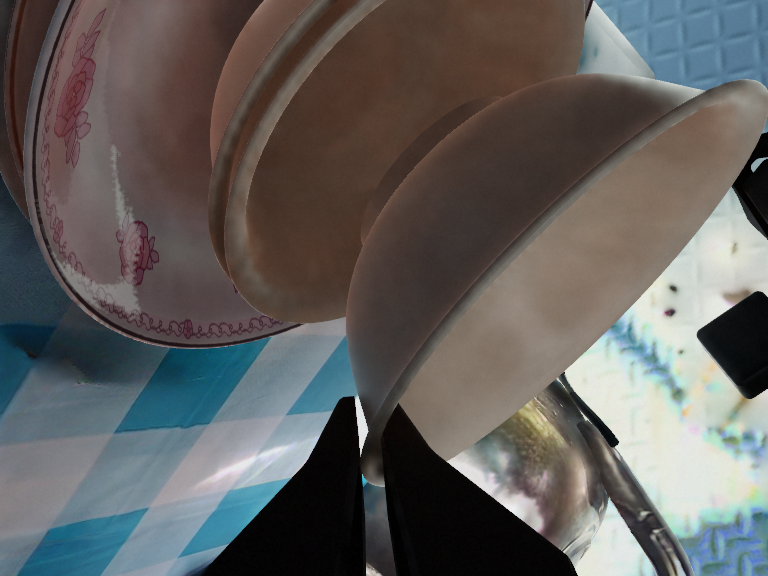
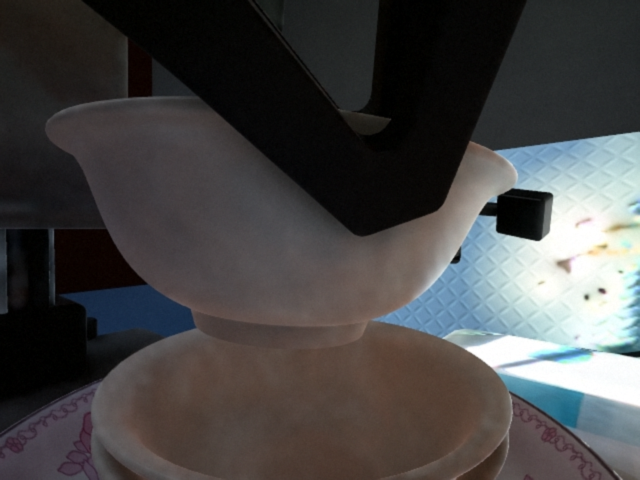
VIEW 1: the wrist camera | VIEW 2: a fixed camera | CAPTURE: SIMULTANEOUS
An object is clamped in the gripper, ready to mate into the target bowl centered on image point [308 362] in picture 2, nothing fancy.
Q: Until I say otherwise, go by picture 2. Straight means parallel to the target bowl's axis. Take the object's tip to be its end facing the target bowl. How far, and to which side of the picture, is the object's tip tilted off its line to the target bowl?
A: 4° to the left
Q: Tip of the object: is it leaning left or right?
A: Left.
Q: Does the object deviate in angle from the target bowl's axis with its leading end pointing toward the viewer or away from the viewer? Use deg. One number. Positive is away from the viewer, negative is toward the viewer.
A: -1
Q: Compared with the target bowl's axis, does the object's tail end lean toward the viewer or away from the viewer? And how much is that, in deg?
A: Away, 1°
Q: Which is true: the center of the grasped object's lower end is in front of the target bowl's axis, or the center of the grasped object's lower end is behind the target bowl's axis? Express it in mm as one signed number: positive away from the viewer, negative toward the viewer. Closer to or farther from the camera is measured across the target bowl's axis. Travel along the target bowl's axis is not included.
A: -6.8
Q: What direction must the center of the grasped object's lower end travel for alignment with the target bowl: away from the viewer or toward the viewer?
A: Away
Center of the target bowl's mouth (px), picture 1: (418, 158)
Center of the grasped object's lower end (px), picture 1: (440, 180)
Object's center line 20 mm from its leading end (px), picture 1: (498, 236)
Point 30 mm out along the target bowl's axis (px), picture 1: (499, 230)
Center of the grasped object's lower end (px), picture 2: (281, 322)
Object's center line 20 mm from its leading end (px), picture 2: (286, 254)
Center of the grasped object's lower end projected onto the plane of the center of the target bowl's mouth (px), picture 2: (280, 372)
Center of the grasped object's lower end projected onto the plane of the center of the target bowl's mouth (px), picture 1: (400, 145)
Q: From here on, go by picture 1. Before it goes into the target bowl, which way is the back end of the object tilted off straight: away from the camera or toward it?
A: The back end is tilted 4° away from the camera.
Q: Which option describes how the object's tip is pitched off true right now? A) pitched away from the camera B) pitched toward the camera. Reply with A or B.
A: B
